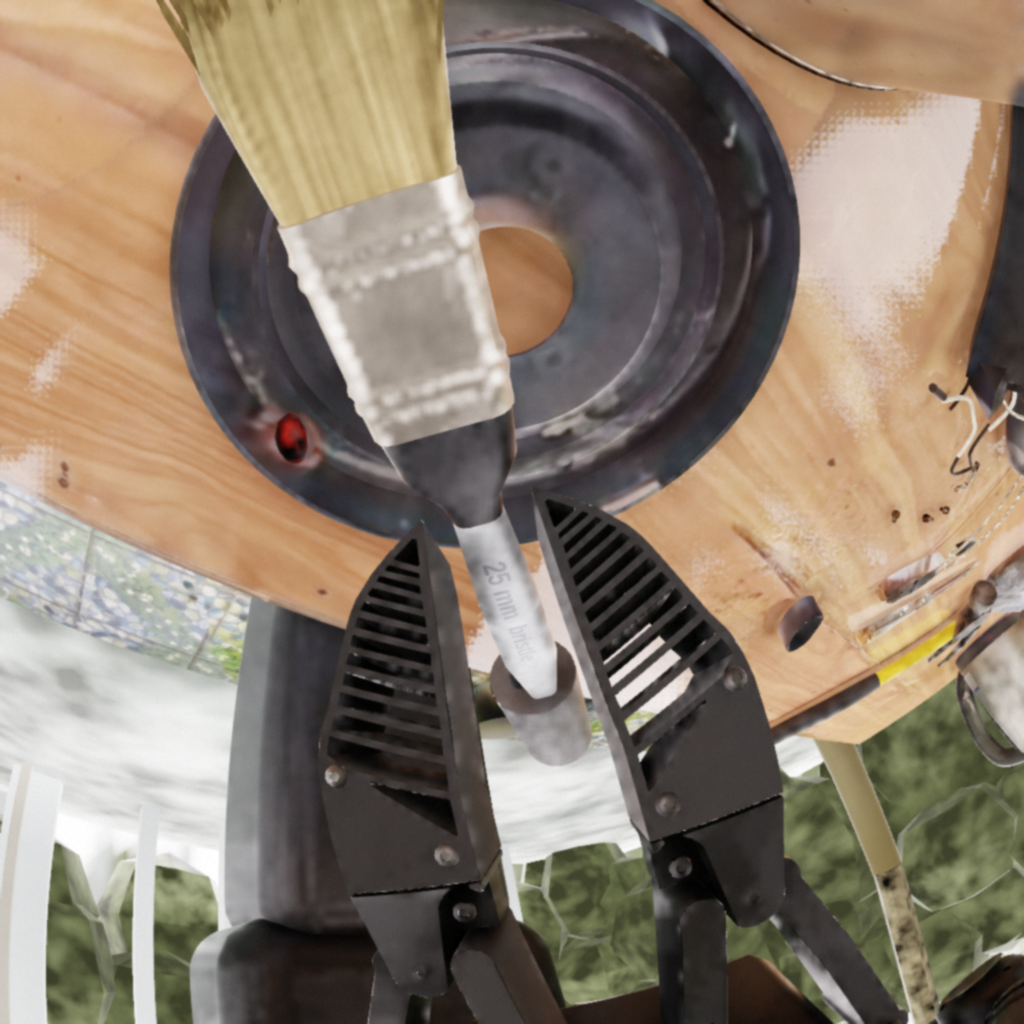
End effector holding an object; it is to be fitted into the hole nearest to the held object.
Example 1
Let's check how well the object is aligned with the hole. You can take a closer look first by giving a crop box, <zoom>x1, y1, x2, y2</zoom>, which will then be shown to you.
<zoom>460, 610, 610, 760</zoom>
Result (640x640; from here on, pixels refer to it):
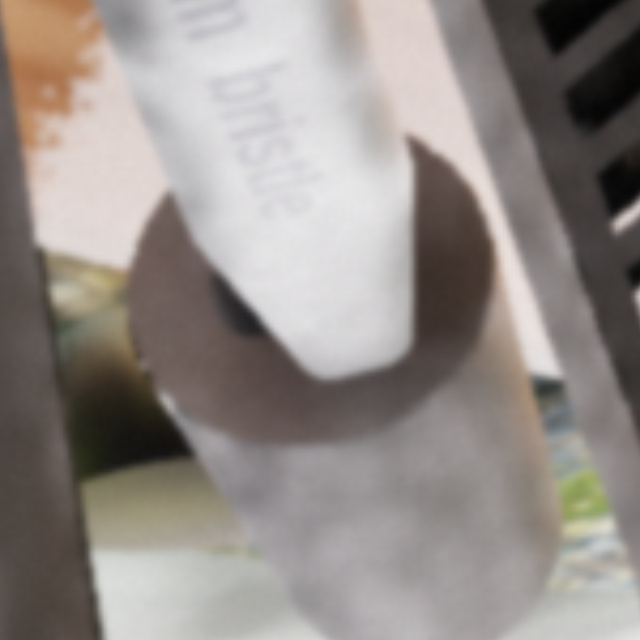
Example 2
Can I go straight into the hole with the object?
Not yet. Tilt the object's back end 5° to the far side, pivoting on its leading end. Move the object 0.001 m left and 0.008 m to the far side. Then guide it straight in.
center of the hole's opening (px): (307, 275)
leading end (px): (353, 336)
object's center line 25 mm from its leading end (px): (308, 216)
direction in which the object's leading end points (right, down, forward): [0.17, 0.62, 0.76]
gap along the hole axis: 0.003 m
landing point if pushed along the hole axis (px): (360, 353)
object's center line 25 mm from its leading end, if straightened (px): (292, 188)
